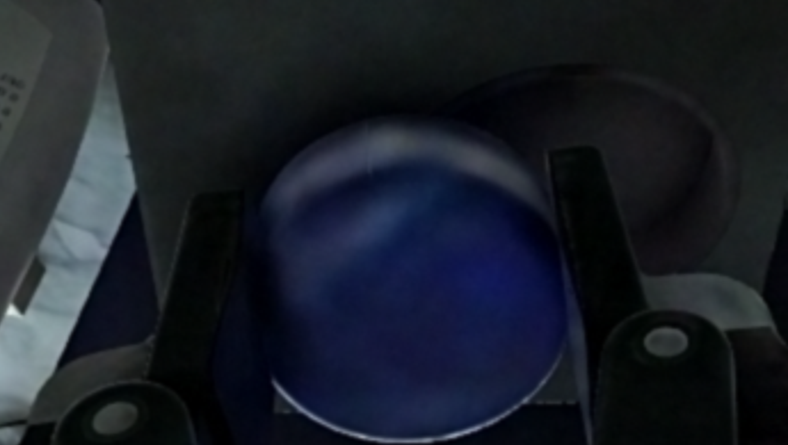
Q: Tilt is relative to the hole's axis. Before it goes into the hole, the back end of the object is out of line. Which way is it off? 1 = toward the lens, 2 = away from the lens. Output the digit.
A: 1
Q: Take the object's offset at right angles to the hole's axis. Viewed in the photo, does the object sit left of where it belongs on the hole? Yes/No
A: Yes
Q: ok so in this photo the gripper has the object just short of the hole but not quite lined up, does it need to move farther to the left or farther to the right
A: farther to the right
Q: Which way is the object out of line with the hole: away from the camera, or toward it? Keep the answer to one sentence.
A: It is out of line toward the camera.
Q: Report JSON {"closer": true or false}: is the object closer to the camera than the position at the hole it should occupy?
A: {"closer": true}
